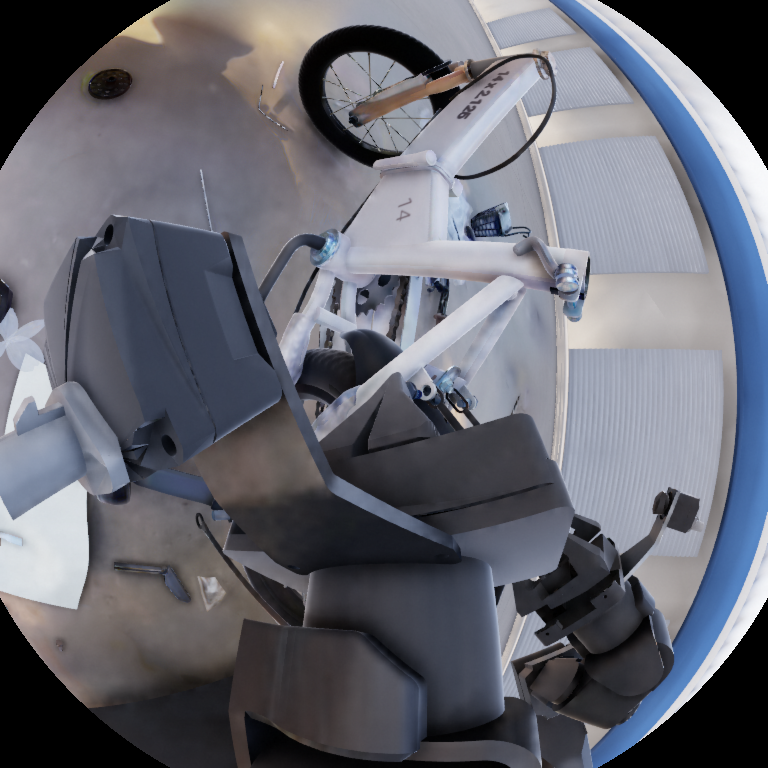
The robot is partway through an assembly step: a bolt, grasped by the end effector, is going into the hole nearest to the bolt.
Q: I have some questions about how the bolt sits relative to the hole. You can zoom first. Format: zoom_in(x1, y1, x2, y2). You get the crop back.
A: zoom_in(370, 360, 470, 460)
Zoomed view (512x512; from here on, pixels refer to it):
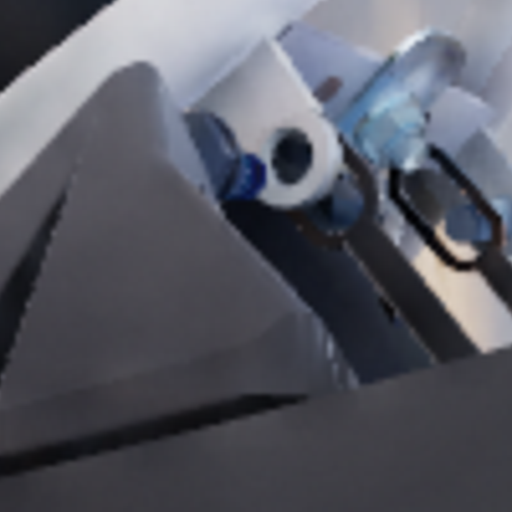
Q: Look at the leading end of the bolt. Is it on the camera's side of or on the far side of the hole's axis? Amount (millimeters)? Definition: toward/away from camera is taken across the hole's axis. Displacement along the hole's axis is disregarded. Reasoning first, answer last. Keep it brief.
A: Leading end at [245, 176], hole at [286, 157]
Gap along the axis ≈ 2.9 mm
Pushed straight in, it lands at [257, 179]
Its miss has a component of 22.3 px away from the camera
Scale that way ≈ 7.13 px/mm
Offset = 22.3 / 7.13 = 3.1 mm
Answer: 3.1 mm to the far side
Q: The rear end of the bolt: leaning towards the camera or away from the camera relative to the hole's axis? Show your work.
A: If it were straight, the bolt would be seen about 31° from end-on
It's seen about 21° from end-on
Its rear end leans 31 - 21 = 10° towards the camera, so its leading end points away from the camera
Answer: towards
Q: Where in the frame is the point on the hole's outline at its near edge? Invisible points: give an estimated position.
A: [311, 163]
